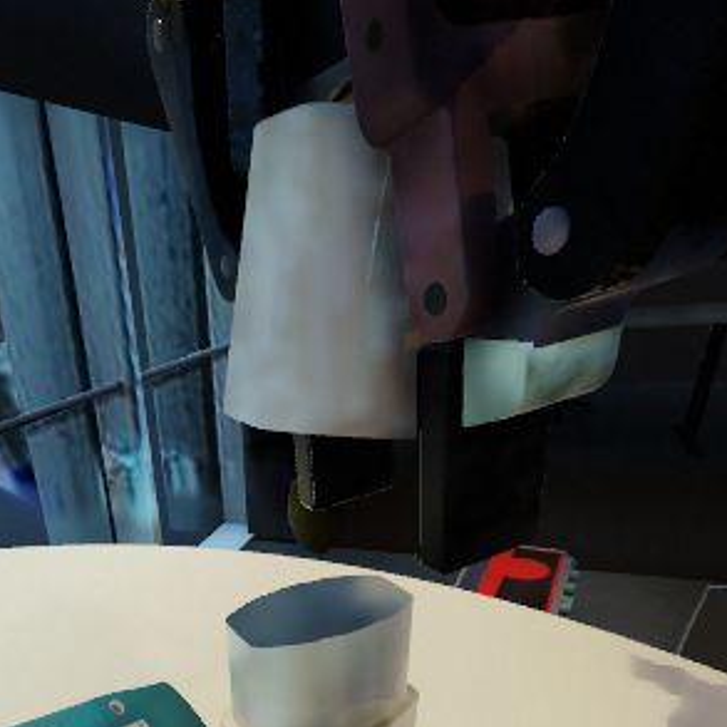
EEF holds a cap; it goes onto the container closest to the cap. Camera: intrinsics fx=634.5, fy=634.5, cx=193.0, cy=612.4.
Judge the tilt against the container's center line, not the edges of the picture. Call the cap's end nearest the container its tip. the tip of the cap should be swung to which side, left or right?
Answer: right

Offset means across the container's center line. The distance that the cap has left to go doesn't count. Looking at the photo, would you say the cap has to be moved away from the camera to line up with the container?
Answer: No

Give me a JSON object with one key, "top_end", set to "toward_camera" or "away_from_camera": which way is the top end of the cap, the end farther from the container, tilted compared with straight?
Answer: {"top_end": "away_from_camera"}

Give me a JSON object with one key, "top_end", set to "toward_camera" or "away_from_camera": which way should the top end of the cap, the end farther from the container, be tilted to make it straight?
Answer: {"top_end": "toward_camera"}

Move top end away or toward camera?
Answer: toward

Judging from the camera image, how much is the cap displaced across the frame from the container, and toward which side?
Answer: 5.1 mm toward the right

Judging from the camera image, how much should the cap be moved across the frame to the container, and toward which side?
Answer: 5.1 mm toward the left
